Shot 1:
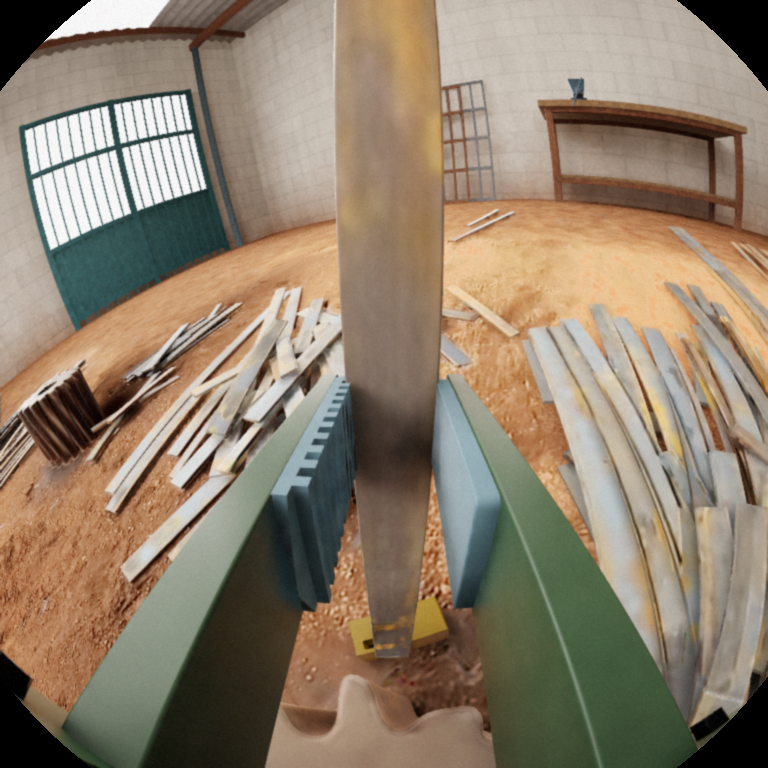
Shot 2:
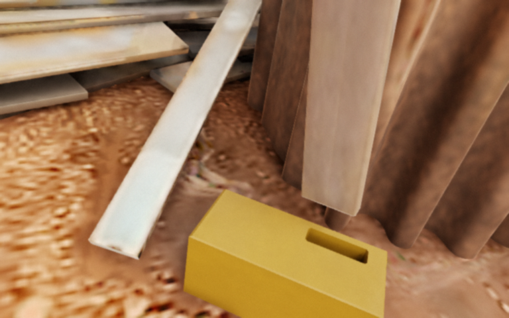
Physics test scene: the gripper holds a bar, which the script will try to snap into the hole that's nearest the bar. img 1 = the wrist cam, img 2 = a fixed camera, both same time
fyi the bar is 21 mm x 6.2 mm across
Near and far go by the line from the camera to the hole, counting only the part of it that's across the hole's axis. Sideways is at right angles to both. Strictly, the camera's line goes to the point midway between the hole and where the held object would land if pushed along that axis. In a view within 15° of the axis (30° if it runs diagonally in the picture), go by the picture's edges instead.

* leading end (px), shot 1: [392, 653]
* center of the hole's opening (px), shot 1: [379, 641]
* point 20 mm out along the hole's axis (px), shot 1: [372, 635]
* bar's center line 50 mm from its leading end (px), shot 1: [392, 626]
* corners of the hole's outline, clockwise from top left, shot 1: [362, 640], [393, 632], [396, 641], [364, 649]
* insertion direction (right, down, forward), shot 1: [0.18, 0.82, 0.54]
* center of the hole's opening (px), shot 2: [336, 245]
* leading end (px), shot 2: [330, 201]
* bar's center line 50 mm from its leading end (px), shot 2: [346, 69]
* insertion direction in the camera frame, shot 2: [-0.17, 0.81, 0.56]
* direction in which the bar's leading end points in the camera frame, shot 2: [0.03, 0.81, 0.58]
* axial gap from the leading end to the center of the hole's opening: 7 mm
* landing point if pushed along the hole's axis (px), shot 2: [324, 215]
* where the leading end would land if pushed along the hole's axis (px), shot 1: [394, 655]
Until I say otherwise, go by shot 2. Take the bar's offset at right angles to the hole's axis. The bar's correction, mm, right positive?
8 mm
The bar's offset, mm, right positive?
-8 mm
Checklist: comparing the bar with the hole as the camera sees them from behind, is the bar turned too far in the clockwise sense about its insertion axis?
Yes
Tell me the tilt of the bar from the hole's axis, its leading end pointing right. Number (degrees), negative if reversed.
10
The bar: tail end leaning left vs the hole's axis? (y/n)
yes
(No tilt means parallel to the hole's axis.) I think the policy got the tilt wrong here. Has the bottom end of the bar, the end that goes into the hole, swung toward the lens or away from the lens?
away
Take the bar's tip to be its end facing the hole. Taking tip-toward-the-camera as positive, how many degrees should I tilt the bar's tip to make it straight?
6 degrees
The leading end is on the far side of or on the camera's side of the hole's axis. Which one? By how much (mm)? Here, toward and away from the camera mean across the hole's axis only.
far side, 12 mm
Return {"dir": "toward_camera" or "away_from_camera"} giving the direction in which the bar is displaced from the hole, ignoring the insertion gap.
{"dir": "away_from_camera"}
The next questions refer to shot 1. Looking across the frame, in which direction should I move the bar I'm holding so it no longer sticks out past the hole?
To the left.
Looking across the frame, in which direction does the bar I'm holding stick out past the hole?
To the right.
